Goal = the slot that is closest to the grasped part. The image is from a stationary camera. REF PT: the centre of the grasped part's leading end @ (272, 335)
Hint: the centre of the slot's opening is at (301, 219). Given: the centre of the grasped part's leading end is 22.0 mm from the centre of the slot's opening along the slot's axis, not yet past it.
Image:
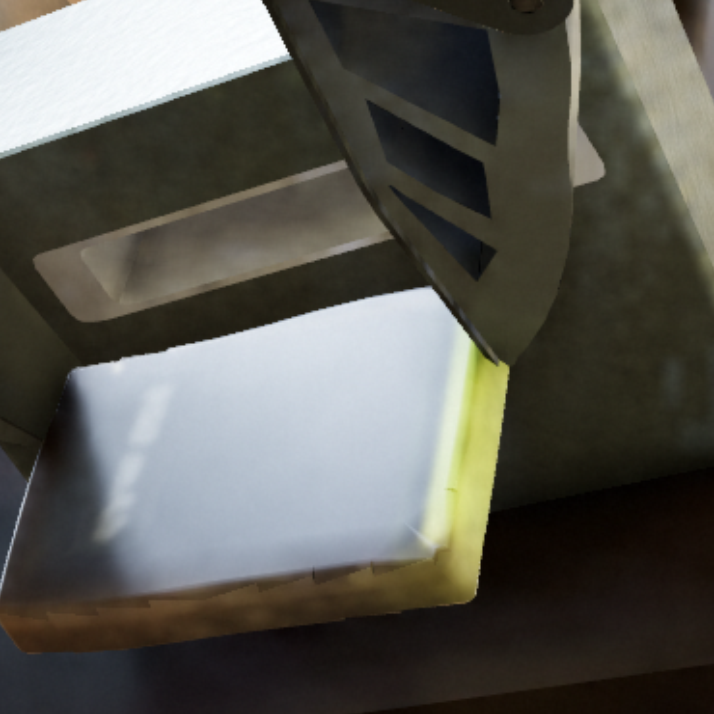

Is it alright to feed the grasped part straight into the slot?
No. Swing the grasped part's back end 5° to the left and 7° nearer to the camera, pivoting on its leading end. Then push it straight in.
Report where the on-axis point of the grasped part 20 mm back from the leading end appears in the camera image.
(251, 473)
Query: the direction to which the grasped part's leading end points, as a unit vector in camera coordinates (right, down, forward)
[0.13, -0.75, 0.64]
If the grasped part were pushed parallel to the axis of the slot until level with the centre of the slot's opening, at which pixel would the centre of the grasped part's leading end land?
(303, 220)
